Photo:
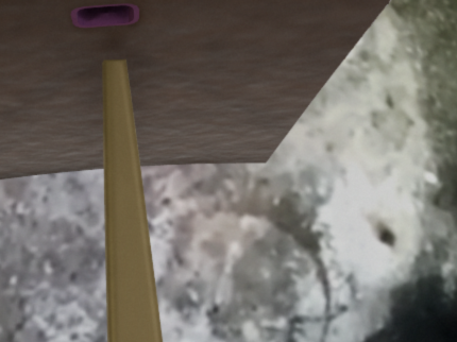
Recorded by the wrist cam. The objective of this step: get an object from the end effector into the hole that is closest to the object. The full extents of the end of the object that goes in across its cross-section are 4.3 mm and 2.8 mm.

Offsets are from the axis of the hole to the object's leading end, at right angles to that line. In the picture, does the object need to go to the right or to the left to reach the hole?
It needs to go to the left.

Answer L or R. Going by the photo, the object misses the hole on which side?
R

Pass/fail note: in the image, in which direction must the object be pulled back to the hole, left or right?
Left

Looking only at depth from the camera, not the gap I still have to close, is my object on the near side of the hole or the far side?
It's on the far side.

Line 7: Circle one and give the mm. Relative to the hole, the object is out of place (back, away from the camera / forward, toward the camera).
Back, away from the camera, 7.9 mm

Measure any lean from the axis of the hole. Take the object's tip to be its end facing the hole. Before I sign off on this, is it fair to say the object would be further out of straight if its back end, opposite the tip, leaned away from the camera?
Yes
